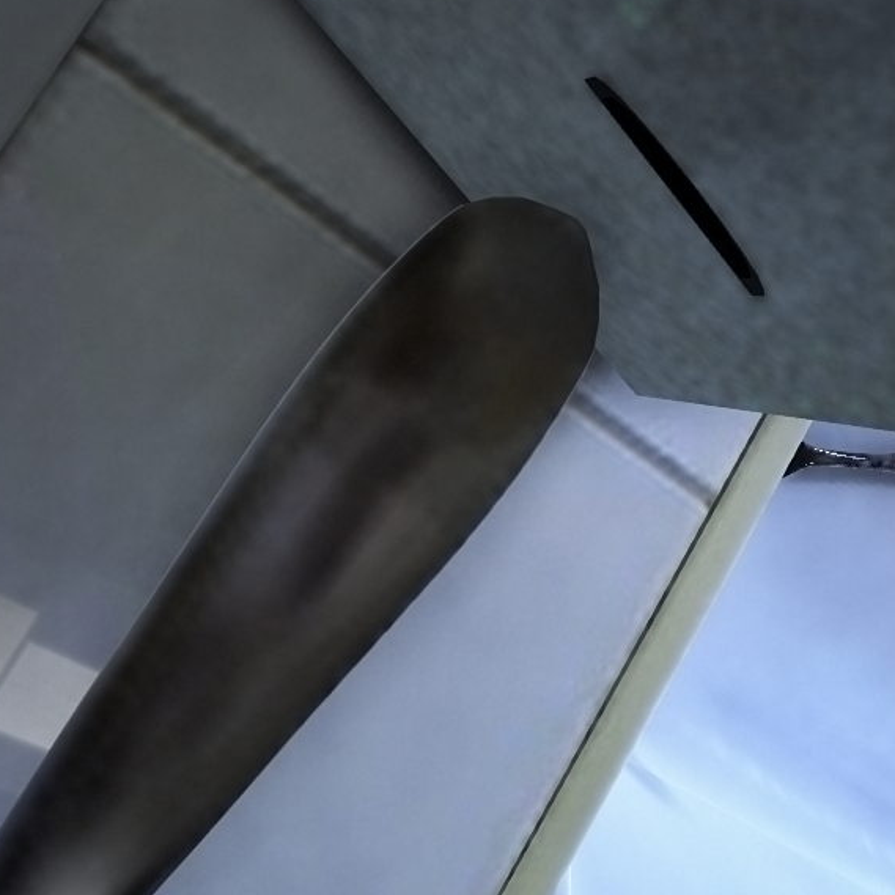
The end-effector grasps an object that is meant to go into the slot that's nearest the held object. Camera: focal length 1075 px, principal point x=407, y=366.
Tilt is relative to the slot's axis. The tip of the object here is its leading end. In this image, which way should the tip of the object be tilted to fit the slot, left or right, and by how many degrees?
Right, 4 degrees
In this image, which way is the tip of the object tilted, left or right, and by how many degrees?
Left, 4 degrees
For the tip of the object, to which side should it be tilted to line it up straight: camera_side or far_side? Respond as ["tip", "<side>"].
["tip", "camera_side"]
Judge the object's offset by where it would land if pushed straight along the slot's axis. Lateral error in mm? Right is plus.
-5 mm
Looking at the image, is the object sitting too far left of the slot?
Yes
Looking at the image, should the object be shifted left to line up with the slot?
No
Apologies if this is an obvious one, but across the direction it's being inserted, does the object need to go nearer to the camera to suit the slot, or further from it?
nearer
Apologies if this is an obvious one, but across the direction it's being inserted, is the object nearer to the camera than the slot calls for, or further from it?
further
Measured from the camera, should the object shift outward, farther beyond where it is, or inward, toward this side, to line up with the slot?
Inward
